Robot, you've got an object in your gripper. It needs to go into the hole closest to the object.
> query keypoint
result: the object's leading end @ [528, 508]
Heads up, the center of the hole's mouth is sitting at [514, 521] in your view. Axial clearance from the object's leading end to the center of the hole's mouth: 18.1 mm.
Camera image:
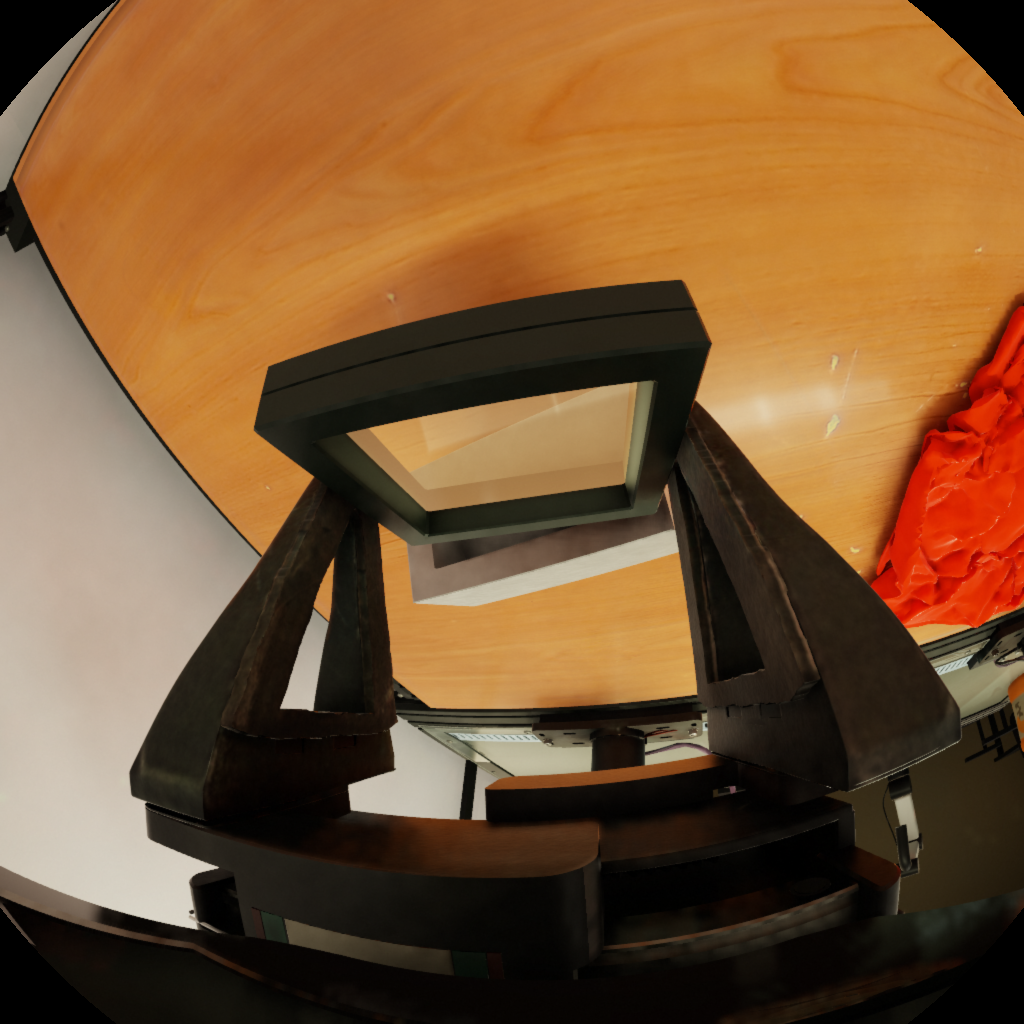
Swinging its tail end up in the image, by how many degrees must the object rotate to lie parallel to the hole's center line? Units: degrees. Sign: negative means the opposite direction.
-14
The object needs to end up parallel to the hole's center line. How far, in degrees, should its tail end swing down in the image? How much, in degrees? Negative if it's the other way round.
14
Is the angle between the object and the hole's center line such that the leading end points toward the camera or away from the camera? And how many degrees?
Away, 16 degrees
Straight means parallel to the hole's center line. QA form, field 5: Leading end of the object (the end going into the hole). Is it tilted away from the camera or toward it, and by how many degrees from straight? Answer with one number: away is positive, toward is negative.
16°
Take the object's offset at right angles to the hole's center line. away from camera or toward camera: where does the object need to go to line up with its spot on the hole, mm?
away from camera, 14 mm
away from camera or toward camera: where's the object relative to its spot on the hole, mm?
toward camera, 14 mm
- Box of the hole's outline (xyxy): [430, 464, 621, 569]
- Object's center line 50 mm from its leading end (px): [486, 413]
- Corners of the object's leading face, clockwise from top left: [410, 503], [647, 469], [656, 514], [411, 546]
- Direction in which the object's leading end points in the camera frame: [0.18, 0.33, 0.93]
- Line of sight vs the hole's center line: 32 degrees
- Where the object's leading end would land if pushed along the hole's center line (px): [555, 520]
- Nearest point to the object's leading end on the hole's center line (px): [483, 510]
